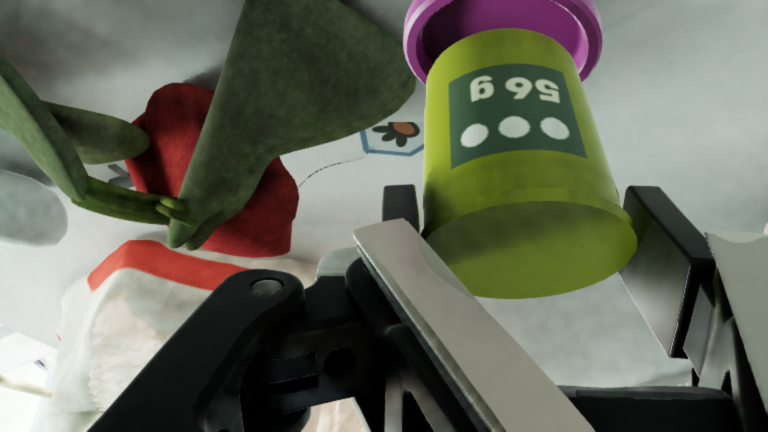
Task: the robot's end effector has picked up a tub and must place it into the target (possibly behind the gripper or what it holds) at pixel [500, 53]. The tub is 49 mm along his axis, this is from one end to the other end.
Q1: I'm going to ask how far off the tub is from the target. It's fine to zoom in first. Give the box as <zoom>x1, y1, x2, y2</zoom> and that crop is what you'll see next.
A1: <zoom>280, 0, 620, 340</zoom>
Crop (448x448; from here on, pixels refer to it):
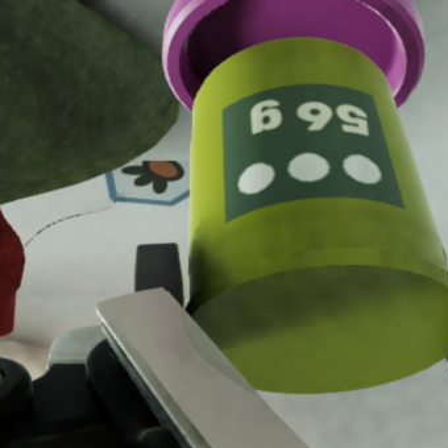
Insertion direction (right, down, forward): [0.11, -0.88, 0.47]
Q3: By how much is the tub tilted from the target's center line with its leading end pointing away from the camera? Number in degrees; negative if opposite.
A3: 1
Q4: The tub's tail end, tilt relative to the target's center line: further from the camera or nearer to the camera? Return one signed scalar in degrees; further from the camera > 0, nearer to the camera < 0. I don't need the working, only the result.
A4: -1
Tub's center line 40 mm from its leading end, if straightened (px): (281,290)
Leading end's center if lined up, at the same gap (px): (288,104)
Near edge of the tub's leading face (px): (293,34)
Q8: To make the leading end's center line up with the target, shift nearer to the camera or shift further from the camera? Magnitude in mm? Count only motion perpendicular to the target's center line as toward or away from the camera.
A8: 0 mm
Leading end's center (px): (290,104)
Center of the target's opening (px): (290,70)
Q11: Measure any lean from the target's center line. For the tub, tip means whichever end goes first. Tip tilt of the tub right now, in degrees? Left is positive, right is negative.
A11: +6°
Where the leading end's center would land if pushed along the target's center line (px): (291,70)
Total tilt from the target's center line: 6°
